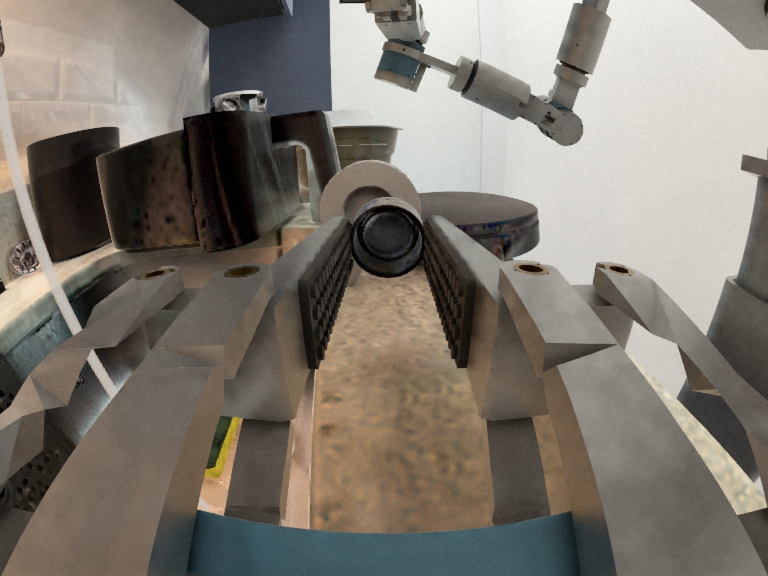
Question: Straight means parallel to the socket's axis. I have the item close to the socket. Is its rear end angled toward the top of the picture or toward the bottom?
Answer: Bottom
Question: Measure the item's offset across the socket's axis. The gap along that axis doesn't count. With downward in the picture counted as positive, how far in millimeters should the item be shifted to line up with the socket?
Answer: +2.8 mm
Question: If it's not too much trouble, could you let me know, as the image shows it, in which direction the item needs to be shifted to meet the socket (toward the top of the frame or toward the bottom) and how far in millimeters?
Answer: Toward the bottom of the frame, 2.8 mm
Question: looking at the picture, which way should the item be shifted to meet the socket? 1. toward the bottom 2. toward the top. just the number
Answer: 1
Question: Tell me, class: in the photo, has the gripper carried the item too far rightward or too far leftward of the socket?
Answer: It has carried it too far rightward.
